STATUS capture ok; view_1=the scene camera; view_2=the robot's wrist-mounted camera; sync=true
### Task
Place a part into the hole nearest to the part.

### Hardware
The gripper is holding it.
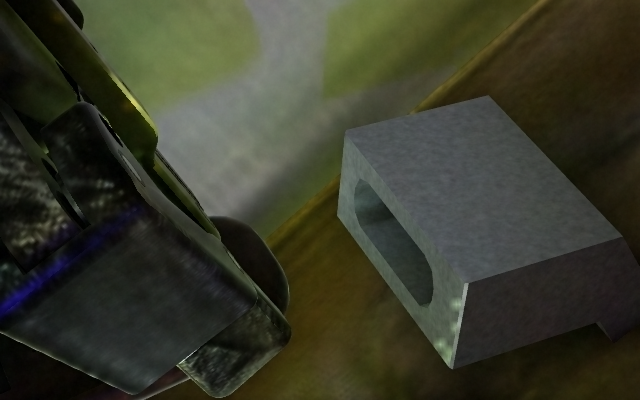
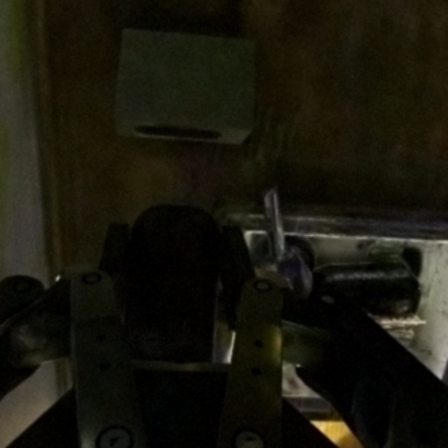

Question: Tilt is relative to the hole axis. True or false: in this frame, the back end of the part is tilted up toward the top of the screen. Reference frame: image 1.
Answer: False
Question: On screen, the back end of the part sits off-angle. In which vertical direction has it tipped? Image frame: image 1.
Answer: Down
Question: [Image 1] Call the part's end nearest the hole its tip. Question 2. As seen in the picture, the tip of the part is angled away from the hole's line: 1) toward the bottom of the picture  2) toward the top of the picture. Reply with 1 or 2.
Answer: 2
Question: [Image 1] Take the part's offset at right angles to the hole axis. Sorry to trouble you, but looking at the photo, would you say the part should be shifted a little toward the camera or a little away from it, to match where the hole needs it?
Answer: away
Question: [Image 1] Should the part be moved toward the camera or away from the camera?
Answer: away from the camera
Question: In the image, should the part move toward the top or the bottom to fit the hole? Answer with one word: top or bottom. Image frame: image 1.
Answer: bottom
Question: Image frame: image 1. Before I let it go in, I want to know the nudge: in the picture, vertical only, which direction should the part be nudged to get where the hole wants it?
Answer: Down
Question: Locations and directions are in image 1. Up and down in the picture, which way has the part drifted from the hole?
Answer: Up
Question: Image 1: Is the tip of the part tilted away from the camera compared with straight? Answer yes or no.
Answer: no
